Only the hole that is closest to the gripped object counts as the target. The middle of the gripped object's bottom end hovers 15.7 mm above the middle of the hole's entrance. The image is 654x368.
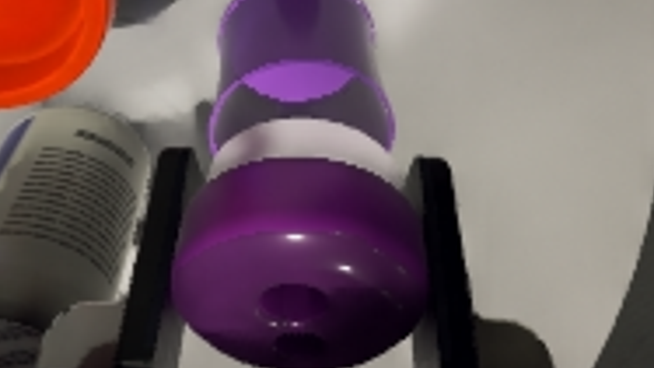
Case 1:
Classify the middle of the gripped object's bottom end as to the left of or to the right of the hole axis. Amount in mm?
0 mm
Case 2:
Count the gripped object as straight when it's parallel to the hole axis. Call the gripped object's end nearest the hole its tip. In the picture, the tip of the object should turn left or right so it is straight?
left
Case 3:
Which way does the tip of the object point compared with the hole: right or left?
Right
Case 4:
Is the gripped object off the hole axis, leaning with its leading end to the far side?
No
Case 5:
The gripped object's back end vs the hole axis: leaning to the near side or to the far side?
Far side
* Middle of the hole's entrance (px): [302, 136]
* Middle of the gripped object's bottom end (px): [303, 186]
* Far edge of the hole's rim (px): [306, 199]
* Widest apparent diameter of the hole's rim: 175 px
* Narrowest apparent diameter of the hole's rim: 135 px
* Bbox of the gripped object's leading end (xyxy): [208, 118, 399, 243]
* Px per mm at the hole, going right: 4.3
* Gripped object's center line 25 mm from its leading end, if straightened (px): [310, 298]
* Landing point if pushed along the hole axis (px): [301, 136]
